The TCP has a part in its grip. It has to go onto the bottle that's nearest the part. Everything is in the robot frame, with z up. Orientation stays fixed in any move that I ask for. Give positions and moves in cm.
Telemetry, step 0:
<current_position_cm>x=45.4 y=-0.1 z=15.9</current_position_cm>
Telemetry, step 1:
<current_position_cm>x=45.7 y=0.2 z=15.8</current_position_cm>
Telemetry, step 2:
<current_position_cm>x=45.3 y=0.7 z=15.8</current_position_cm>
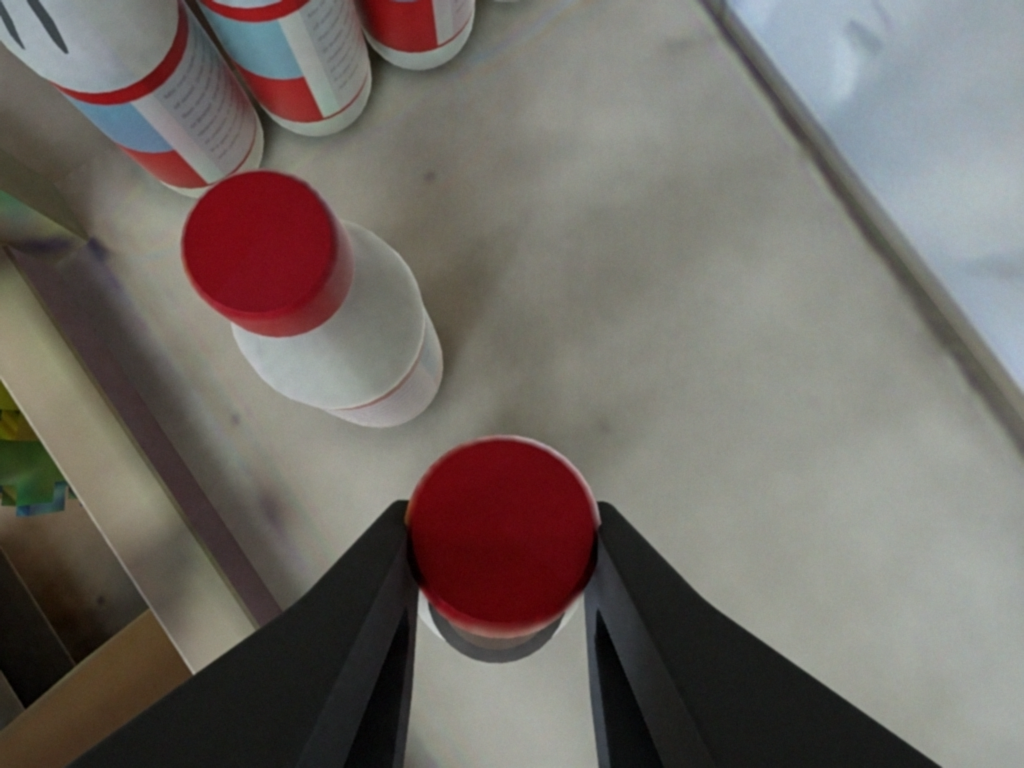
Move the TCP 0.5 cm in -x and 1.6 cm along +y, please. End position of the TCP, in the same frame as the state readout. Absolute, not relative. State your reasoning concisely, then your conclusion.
Now at x=45.3 y=0.7 z=15.8
Move by x=-0.5 y=1.6 z=0.0
x: 45.3 - 0.5 = 44.8
y: 0.7 + 1.6 = 2.3
z: 15.8 + 0.0 = 15.8
Final answer: x=44.8 y=2.3 z=15.8

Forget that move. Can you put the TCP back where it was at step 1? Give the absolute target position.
x=45.7 y=0.2 z=15.8
